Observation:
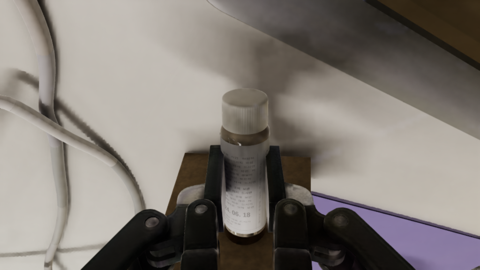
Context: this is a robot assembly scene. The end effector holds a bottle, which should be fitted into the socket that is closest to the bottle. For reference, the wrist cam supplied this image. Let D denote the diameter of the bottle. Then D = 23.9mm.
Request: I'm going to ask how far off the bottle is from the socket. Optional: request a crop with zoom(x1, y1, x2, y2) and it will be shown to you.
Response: zoom(110, 20, 360, 270)
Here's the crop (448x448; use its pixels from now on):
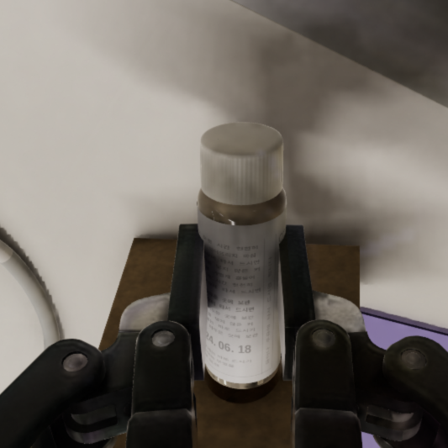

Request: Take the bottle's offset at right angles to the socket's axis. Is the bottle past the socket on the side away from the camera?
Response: No

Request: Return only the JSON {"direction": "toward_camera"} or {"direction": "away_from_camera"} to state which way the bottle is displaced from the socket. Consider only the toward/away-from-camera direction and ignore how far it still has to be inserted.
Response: {"direction": "toward_camera"}

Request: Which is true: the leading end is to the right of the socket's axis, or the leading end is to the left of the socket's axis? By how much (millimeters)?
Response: right, 0.1 mm

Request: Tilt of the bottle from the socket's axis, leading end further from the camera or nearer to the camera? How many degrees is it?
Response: nearer, 14 deg

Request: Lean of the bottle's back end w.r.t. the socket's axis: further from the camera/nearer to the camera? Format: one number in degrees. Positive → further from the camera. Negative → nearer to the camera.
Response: 14

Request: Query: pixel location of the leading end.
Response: (242, 363)

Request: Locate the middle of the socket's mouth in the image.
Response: (242, 366)

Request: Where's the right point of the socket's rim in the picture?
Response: (281, 358)

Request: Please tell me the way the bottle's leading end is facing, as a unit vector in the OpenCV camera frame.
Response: [0.01, 0.86, 0.51]

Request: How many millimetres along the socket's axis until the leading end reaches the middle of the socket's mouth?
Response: 5.0 mm

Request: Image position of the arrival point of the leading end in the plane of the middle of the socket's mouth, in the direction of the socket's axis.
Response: (243, 371)
